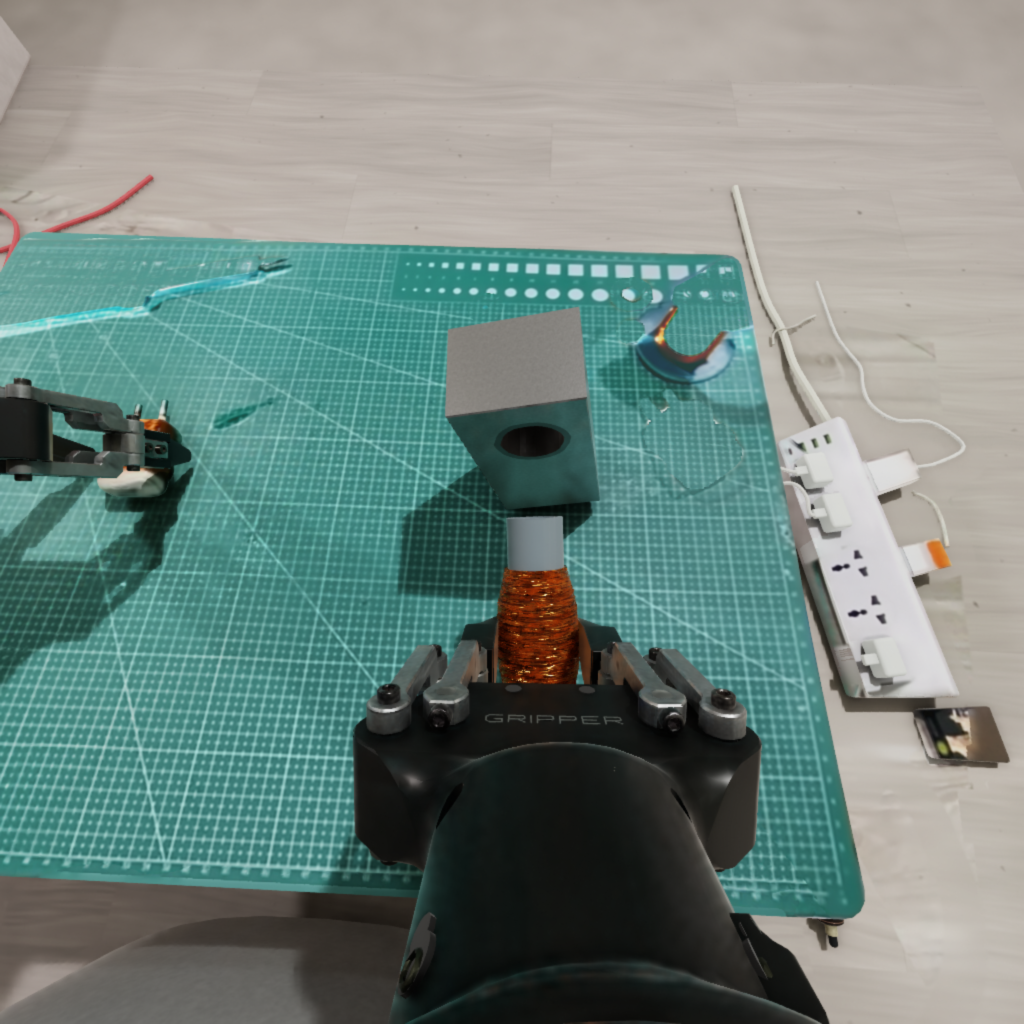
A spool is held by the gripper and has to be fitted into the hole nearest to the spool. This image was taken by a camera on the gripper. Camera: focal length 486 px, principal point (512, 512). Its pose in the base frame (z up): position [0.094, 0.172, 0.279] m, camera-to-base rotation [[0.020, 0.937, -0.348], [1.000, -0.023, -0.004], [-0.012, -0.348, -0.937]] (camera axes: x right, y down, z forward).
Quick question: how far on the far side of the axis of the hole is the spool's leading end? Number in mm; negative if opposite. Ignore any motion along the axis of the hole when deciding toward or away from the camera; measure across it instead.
0
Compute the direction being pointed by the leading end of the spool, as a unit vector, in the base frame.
[-0.93, 0.00, 0.37]
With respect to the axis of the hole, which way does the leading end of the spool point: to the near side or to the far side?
Near side
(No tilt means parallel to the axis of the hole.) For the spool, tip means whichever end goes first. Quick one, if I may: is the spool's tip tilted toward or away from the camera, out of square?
Toward
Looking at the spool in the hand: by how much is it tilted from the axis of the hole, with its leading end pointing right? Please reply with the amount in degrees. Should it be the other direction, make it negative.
+0.7
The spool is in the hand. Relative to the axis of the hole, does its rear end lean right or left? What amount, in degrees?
Left, 0.7°
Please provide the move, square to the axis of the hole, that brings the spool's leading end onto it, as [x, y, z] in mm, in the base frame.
[0.0, 0.4, -0.1]
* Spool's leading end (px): (534, 517)
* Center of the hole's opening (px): (532, 442)
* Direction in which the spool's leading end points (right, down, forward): [-0.03, -1.00, -0.02]
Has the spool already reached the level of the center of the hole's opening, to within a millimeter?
No
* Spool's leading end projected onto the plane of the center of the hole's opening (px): (531, 442)
